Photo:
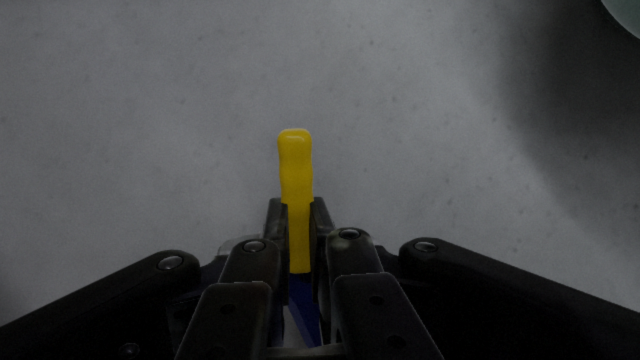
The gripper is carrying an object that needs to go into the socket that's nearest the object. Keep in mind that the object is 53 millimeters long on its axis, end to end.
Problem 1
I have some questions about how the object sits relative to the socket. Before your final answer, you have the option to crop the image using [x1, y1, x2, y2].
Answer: [180, 150, 380, 350]
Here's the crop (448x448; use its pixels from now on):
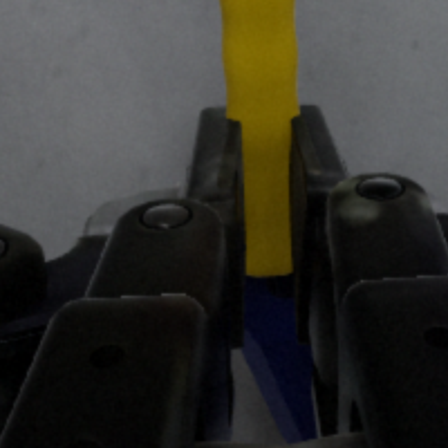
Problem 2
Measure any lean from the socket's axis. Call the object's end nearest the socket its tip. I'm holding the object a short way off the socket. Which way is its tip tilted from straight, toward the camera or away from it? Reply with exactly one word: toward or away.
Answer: toward
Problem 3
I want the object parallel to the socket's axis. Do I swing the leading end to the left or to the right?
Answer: Right
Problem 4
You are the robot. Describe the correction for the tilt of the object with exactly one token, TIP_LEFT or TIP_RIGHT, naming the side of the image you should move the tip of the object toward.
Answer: TIP_RIGHT
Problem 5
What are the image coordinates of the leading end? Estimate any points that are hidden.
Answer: (270,264)
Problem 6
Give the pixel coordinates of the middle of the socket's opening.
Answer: (308,260)
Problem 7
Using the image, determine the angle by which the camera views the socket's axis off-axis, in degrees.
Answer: 47.5
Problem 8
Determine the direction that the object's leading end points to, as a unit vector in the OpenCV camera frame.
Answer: [0.03, 0.95, 0.30]
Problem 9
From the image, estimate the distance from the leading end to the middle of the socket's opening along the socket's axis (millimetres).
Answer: 1.5
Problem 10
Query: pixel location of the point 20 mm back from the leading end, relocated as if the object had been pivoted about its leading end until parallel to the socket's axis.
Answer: (233,175)
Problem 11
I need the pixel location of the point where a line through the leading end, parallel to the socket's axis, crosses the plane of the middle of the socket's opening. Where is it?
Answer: (272,270)
